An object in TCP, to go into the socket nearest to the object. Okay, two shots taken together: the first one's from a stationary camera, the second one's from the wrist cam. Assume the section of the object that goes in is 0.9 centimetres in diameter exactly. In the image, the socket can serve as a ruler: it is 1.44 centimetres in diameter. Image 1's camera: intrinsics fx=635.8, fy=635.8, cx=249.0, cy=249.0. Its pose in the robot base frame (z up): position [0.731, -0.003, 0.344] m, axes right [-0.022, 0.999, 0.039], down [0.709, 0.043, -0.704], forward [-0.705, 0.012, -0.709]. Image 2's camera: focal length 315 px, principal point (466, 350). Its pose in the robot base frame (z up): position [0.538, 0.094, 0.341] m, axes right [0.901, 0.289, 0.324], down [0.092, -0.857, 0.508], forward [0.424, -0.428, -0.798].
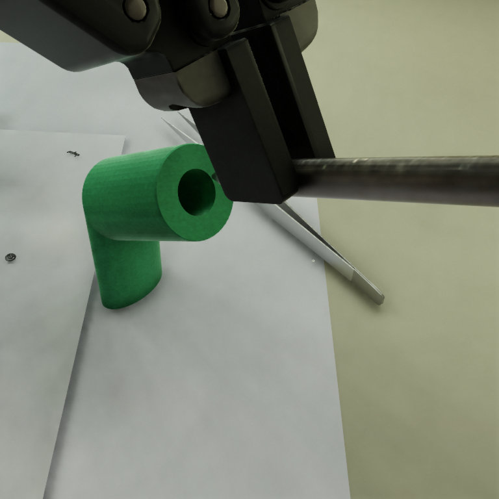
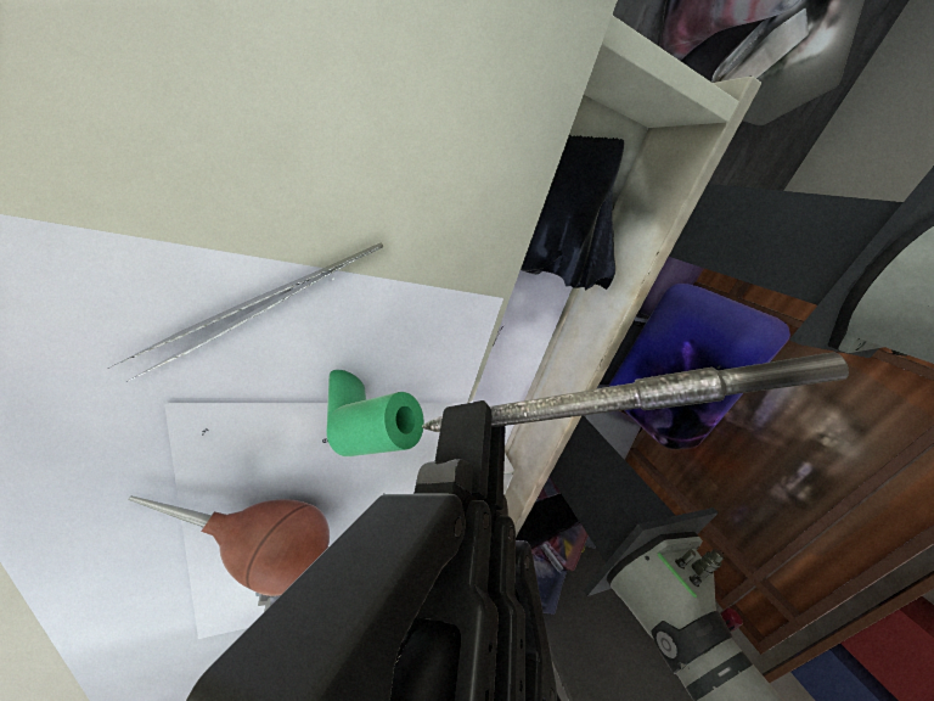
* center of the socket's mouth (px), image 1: (197, 192)
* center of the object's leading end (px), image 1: (213, 176)
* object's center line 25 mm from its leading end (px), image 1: (270, 177)
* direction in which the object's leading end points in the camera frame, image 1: [-0.63, -0.10, 0.77]
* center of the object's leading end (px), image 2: (422, 426)
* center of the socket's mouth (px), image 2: (405, 419)
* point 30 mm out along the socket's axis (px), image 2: (452, 411)
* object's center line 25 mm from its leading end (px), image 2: (467, 420)
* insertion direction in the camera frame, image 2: [-0.84, 0.24, 0.49]
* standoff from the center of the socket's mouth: 12 mm
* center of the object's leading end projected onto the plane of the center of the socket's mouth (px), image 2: (404, 429)
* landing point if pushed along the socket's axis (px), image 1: (187, 179)
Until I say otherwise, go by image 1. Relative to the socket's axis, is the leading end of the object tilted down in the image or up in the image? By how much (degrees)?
4 degrees up
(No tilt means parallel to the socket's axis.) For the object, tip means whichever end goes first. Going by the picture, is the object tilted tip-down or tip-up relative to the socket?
tip-up
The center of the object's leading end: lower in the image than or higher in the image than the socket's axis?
higher
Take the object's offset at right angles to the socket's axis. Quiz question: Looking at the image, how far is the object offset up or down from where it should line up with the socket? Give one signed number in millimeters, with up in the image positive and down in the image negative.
+4 mm
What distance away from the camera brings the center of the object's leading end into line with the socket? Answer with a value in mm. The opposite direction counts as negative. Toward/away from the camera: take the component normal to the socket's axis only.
3
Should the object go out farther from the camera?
Yes
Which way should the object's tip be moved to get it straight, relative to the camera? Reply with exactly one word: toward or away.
toward
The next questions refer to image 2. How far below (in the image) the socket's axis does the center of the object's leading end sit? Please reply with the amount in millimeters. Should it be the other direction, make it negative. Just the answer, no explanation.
5
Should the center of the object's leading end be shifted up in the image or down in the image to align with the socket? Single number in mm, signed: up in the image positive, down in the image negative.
5
